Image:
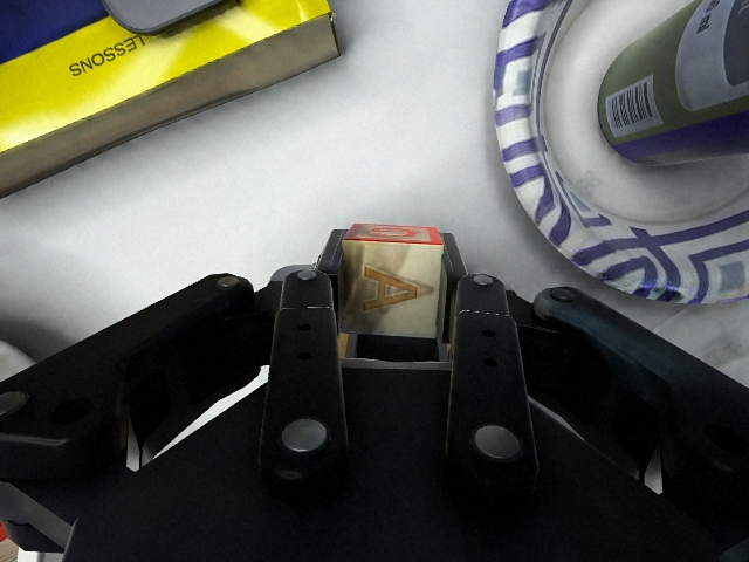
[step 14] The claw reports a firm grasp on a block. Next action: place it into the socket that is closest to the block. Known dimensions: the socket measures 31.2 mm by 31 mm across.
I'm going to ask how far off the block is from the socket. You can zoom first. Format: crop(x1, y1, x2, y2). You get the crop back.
crop(220, 180, 460, 420)
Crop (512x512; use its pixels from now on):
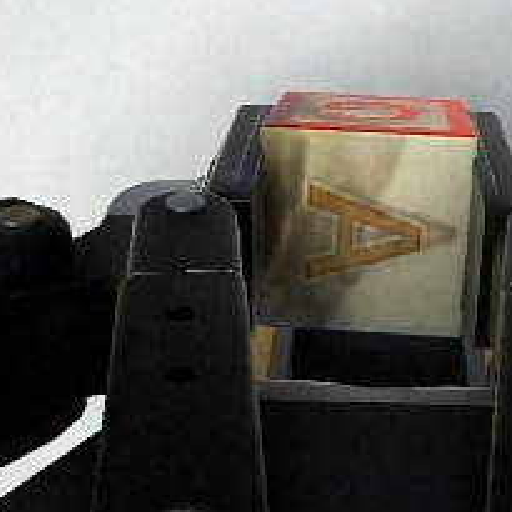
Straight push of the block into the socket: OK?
Not yet. Tilt the block's rear end 15° closer to the camera, pivoting on its leading end. Shift the block 0.004 m right and 0.002 m closer to the camera. Then guide it straight in.
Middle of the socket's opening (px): (377, 384)
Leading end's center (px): (360, 296)
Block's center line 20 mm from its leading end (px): (367, 177)
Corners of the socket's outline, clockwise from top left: (293, 321), (463, 332), (476, 459), (277, 445)
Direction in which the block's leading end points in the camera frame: [-0.04, 0.96, 0.29]
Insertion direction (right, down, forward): [-0.04, 0.85, 0.53]
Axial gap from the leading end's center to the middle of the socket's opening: 0.017 m
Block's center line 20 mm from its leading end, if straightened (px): (368, 190)
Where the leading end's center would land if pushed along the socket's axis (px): (355, 374)
